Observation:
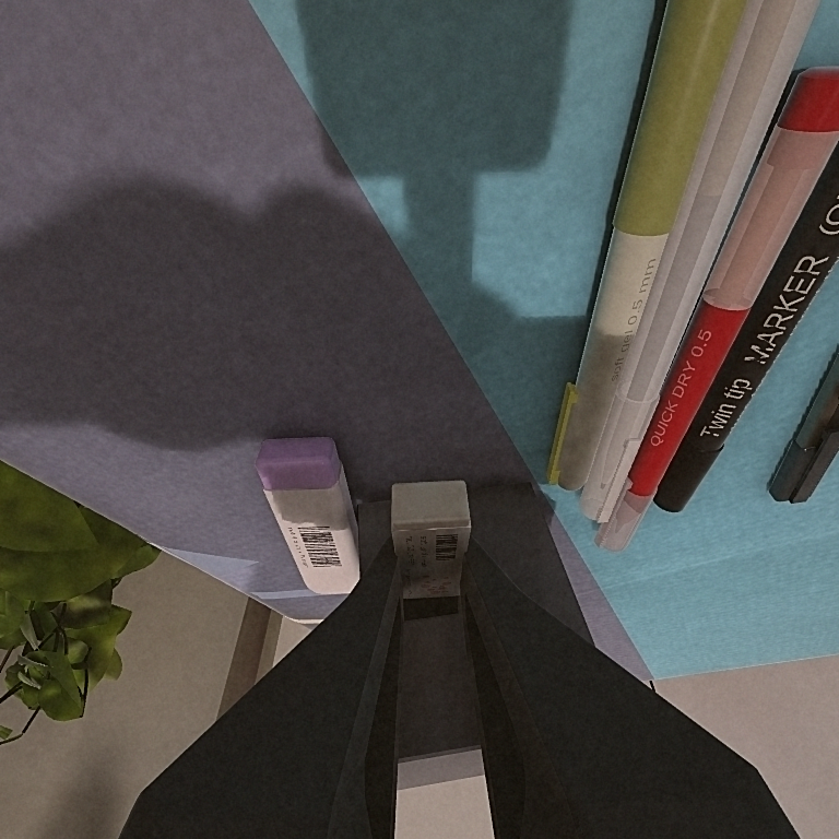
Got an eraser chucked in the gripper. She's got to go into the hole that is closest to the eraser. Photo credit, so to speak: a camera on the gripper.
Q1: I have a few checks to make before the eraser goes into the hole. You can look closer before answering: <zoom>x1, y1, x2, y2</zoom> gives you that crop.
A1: <zoom>270, 370, 560, 660</zoom>
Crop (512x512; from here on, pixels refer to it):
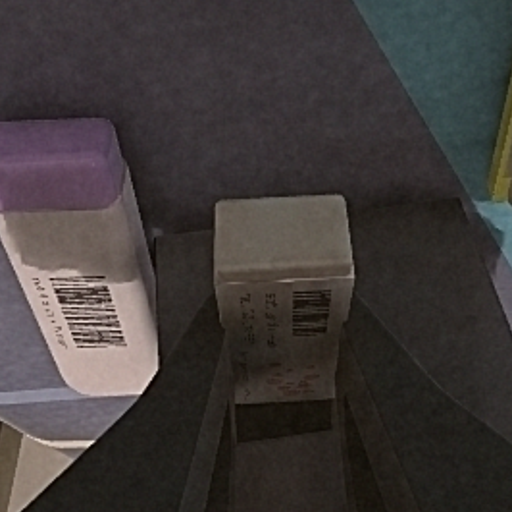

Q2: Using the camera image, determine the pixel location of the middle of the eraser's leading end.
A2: (282, 374)

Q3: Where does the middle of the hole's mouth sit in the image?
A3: (286, 395)

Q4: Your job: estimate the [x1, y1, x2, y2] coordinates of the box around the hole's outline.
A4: [225, 350, 351, 444]

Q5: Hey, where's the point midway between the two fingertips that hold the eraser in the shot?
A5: (282, 323)

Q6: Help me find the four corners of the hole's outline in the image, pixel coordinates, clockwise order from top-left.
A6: (225, 366), (335, 350), (351, 426), (233, 444)

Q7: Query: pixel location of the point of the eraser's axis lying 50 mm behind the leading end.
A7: (282, 234)

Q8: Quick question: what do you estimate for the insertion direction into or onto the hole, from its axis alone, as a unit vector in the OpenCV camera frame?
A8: [0.03, 0.72, 0.70]

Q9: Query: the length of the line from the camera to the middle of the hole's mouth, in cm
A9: 14.0 cm

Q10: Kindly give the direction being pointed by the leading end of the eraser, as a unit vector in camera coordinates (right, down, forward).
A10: [0.02, 0.62, 0.79]

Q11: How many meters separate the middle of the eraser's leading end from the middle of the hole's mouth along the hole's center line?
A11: 0.003 m

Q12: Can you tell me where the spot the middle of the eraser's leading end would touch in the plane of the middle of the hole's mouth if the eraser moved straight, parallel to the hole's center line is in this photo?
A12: (282, 383)

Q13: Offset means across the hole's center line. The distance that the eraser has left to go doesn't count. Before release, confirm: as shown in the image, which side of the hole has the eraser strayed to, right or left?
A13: Left

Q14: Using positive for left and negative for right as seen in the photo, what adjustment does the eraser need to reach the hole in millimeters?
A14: -1 mm

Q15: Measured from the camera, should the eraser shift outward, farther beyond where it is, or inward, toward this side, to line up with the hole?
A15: Inward

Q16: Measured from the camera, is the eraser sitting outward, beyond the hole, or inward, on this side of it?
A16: Outward

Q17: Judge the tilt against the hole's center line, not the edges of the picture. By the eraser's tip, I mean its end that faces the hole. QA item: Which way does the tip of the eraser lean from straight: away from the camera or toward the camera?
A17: The tip leans 8° away from the camera.

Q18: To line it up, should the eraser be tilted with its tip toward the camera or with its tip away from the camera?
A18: Tilt it 8° with its tip toward the camera.

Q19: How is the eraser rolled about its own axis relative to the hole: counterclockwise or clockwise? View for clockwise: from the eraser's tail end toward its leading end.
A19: Clockwise
